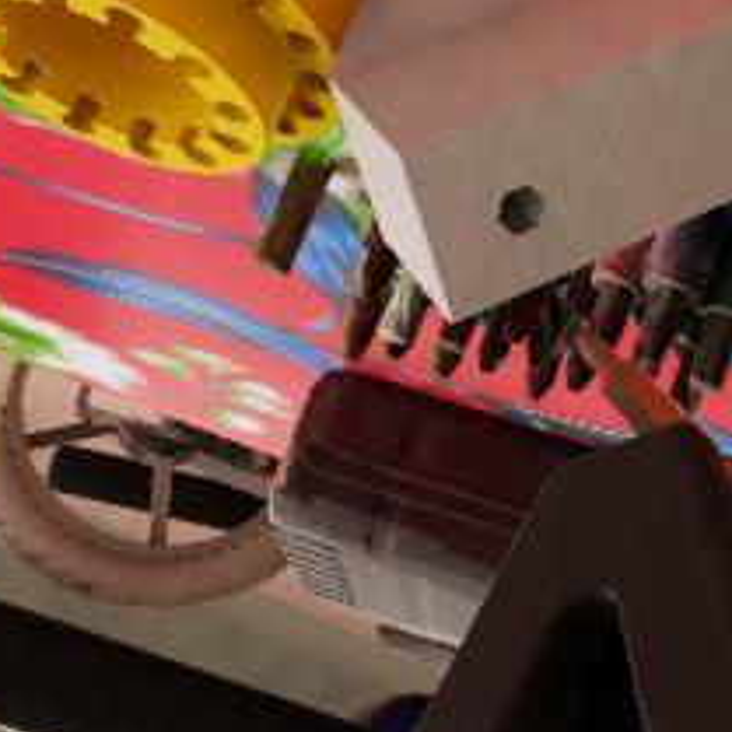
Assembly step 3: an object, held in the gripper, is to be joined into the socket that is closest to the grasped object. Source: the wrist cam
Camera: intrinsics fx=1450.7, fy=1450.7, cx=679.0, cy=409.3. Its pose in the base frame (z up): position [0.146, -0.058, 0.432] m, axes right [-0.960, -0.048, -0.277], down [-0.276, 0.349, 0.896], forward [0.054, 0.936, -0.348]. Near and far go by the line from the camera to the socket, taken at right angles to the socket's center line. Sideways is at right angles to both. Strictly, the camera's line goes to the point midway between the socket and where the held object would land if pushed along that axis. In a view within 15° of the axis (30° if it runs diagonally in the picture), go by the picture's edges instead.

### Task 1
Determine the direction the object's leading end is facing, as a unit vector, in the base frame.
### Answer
[0.64, 0.52, -0.57]
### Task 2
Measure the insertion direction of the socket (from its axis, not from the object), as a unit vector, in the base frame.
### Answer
[0.64, 0.52, -0.57]
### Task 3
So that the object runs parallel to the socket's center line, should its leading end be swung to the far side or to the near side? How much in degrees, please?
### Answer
Near side, 0.4°
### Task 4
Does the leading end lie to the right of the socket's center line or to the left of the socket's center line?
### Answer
Left
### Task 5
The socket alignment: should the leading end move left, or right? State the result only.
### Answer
Right
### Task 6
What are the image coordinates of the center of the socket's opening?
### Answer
x=521, y=210
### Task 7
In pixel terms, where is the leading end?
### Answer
x=580, y=335
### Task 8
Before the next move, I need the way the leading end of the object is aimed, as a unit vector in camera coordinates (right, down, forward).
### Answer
[-0.48, -0.50, 0.72]
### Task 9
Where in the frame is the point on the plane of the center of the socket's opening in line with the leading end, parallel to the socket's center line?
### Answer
x=482, y=228
